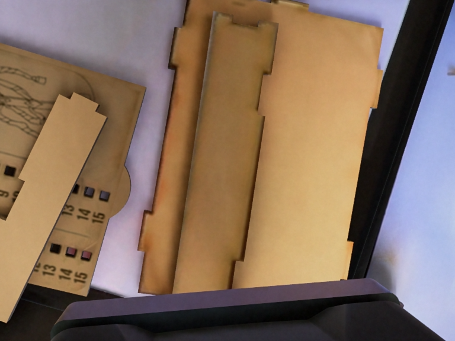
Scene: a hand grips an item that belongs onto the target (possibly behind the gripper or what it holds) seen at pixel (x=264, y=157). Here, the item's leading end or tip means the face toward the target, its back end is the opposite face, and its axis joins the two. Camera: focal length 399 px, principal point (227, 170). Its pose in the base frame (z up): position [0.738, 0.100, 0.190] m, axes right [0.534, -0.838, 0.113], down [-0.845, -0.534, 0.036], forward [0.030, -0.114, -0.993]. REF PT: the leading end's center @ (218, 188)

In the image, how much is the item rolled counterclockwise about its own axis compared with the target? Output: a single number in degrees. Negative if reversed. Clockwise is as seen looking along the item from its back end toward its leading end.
1.0
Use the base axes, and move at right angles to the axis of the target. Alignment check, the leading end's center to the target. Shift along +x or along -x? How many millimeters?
+x, 20 mm
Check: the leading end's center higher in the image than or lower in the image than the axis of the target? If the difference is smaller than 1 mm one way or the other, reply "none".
Lower
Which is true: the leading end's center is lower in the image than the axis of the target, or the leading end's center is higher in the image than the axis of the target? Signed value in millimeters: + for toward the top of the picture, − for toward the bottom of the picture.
-12
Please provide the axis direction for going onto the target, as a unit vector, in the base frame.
[0.00, 0.00, -1.00]
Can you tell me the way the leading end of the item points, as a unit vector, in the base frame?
[0.00, -0.03, -1.00]
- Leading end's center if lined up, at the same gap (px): (265, 157)
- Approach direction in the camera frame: [-0.11, -0.04, 0.99]
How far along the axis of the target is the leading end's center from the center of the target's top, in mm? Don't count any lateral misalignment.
Unclear from nearly end-on: probably 0 to 7 mm. A look from the side would settle it.
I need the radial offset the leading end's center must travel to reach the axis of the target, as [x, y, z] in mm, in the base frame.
[20.2, -9.1, 0.0]
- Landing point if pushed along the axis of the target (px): (217, 188)
